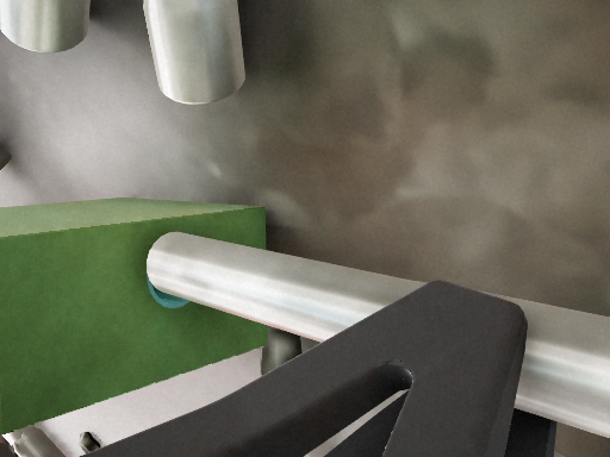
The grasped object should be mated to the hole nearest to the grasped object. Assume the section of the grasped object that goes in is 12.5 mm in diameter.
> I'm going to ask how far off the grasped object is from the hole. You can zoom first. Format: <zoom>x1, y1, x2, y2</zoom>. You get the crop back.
<zoom>60, 100, 390, 430</zoom>
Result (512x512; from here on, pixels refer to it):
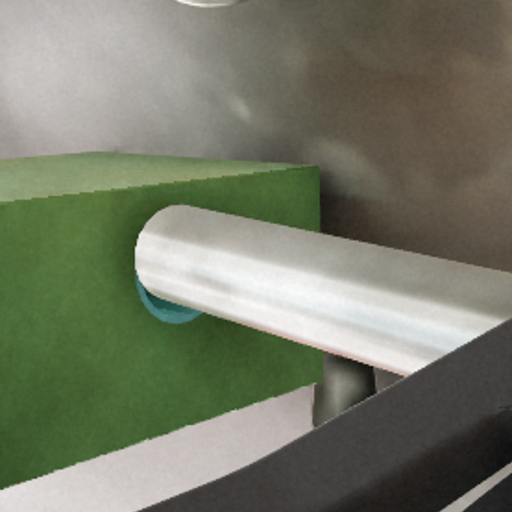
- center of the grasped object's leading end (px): (169, 250)
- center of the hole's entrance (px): (182, 264)
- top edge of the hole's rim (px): (190, 212)
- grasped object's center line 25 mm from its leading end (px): (293, 283)
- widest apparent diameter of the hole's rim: 105 px
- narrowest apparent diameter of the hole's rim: 79 px
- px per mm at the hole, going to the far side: 5.5
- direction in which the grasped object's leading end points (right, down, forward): [-0.70, -0.12, 0.70]
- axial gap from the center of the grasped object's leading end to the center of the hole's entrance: 3.7 mm
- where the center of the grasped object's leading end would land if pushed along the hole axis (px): (151, 248)

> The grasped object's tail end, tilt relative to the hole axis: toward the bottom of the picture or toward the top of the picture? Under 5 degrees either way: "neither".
neither

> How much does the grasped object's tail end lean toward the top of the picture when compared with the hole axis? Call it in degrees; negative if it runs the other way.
-4

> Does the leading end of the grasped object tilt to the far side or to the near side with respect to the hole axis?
far side

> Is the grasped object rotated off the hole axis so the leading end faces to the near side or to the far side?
far side

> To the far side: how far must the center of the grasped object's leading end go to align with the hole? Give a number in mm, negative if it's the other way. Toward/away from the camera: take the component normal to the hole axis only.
5.8

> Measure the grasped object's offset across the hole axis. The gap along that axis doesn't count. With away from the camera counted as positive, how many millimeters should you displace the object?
5.8 mm
